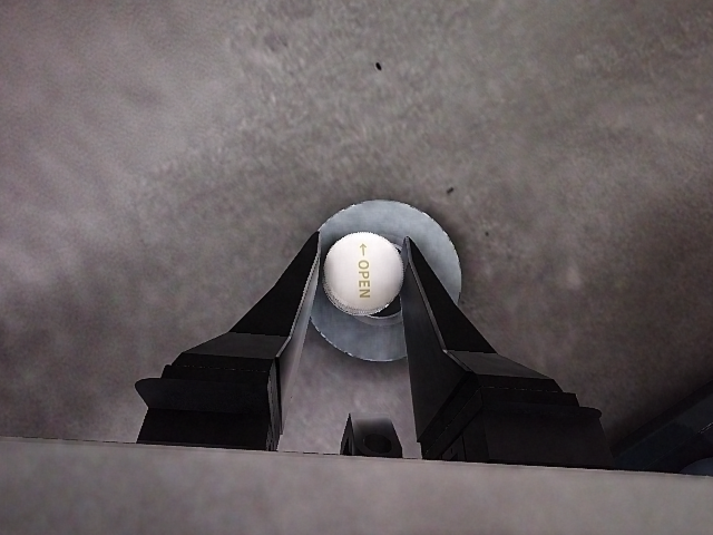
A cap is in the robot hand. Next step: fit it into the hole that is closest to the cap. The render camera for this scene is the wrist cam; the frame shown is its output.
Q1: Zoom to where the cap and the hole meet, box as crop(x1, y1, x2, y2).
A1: crop(270, 160, 510, 400)
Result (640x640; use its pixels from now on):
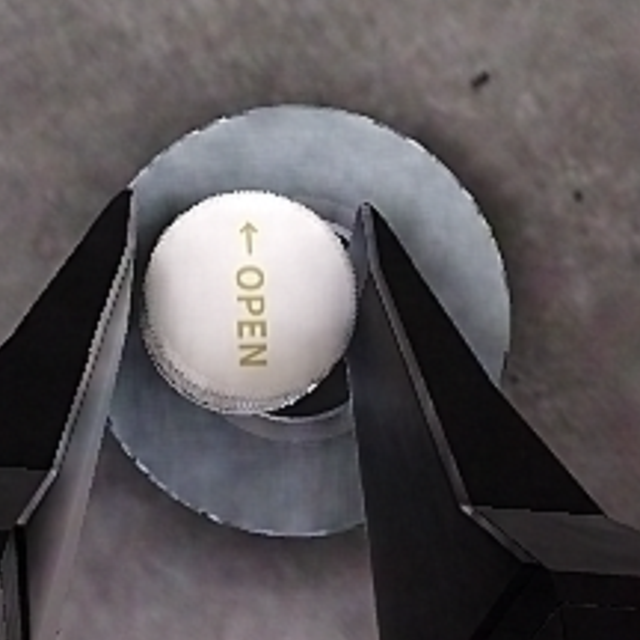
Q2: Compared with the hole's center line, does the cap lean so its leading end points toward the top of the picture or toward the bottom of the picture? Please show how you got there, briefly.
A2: Leading end at (241, 314)
10 mm back along its center line: (248, 300)
If it were straight, that would be at (242, 312)
The difference has a component of 11.9 px toward the top of the picture
At about 7.11 px/mm, that's 11.9 / 7.11 = 1.7 mm
Its back end leans asin(1.7 / 10) = 10° that way, so its leading end points toward the bottom of the picture
Answer: down
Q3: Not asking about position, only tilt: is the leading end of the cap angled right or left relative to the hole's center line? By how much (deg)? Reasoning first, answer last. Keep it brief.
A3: Leading end at (241, 314)
10 mm back along its center line: (248, 300)
If it were straight, that would be at (242, 312)
The difference has a component of 6.5 px right
At about 7.08 px/mm, that's 6.5 / 7.08 = 0.9 mm
Its back end leans asin(0.9 / 10) = 5° that way, so its leading end points left
Answer: 5° left
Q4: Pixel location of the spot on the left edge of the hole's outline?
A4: (194, 318)
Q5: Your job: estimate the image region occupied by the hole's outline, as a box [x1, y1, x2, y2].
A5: [194, 216, 399, 422]
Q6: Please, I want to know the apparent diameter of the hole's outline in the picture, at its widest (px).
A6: 206
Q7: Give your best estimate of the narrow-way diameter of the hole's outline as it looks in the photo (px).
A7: 203
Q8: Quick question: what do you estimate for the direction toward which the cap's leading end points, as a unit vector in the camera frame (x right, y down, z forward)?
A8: [-0.10, 0.22, 0.97]
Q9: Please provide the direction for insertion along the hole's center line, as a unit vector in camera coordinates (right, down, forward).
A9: [-0.01, 0.05, 1.00]
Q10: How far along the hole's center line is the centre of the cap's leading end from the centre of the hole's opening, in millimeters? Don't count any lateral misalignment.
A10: Hard to tell from nearly end-on: probably 0 to 8 mm. A look from the side would settle it.
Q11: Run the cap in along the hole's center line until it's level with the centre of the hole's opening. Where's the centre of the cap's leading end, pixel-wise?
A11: (240, 315)
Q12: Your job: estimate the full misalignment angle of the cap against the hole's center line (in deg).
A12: 11
